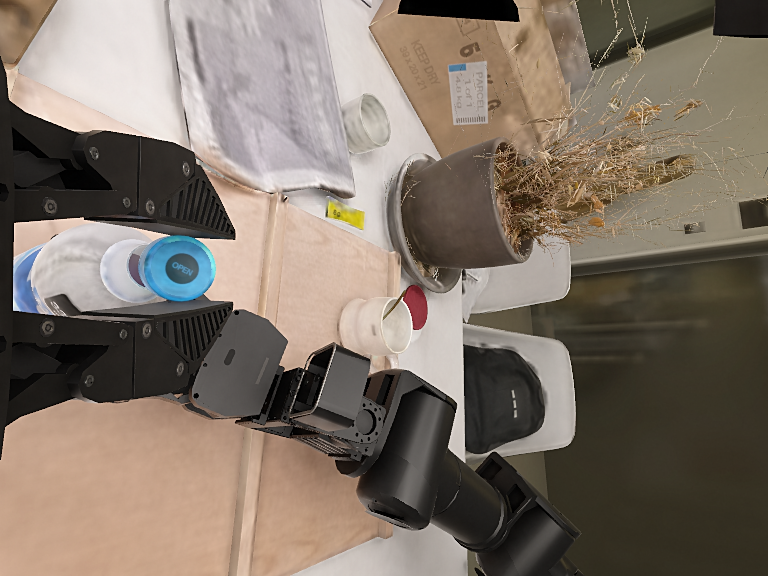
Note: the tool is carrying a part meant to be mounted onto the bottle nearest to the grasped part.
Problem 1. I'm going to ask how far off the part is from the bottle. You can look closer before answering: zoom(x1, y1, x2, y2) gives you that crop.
zoom(70, 230, 220, 380)
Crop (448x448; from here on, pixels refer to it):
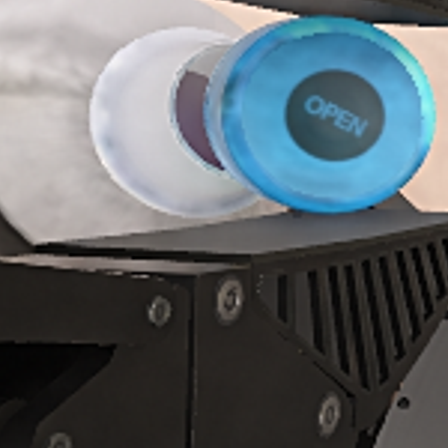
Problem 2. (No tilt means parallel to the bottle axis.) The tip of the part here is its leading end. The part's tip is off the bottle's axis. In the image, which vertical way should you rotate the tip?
Down
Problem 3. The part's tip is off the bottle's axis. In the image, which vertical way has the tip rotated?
Up
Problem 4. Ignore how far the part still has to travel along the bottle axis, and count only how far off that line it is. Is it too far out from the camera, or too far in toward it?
Too far out from the camera, 2 mm.
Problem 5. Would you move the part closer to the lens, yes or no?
Yes
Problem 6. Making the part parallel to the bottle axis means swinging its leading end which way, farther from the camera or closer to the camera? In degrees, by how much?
Closer, 20°
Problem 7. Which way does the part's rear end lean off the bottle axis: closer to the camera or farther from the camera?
Closer
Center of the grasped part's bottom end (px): (313, 112)
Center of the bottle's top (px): (243, 111)
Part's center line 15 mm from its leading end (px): (333, 115)
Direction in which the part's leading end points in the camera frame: [-0.60, -0.06, 0.79]
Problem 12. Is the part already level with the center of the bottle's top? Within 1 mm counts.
No
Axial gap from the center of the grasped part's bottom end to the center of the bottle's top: 16 mm
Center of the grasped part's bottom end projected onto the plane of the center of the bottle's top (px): (264, 124)
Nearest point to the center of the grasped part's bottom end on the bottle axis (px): (292, 98)
